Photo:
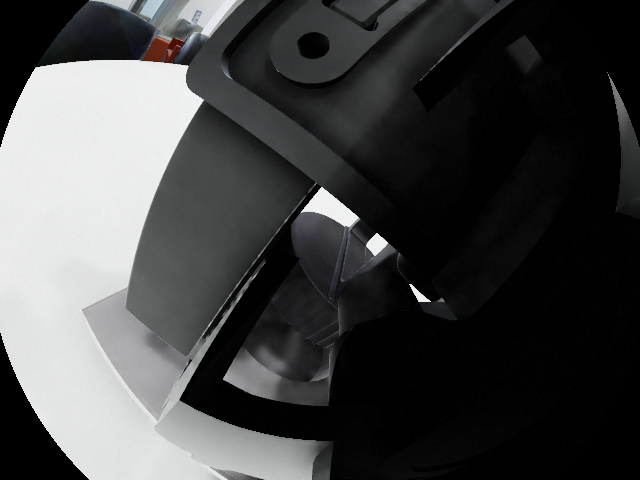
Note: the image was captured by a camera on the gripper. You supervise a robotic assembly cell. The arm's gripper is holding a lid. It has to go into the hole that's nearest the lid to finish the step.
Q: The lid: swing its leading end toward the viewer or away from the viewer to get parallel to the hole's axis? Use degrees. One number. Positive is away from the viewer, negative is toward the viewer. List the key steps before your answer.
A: If it were straight, the lid would be seen about 56° from end-on
It's seen about 56° from end-on
Its back end leans 56 - 56 = 0°
=> 0

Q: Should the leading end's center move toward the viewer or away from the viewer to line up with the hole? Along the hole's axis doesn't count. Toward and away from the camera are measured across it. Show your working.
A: Leading end at [321, 289], hole at [294, 312]
Gap along the axis ≈ 14.8 mm
Pushed straight in, it lands at [304, 303]
Its miss has a component of 13.2 px away from the viewer
Scale that way ≈ 1.23 px/mm
Offset = 13.2 / 1.23 = 10.7 mm
=> toward

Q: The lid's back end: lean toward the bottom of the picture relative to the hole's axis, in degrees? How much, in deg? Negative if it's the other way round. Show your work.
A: Leading end at [321, 289]
30 mm back along its center line: [362, 253]
If it were straight, that would be at [363, 253]
The difference has a component of 0.7 px toward the top of the picture
At about 2.19 px/mm, that's 0.7 / 2.19 = 0.3 mm
Its back end leans asin(0.3 / 30) = 1° that way, so its leading end points toward the bottom of the picture
=> -1
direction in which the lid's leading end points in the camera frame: [-0.62, 0.64, 0.44]
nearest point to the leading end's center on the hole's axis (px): [312, 298]
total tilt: 1°
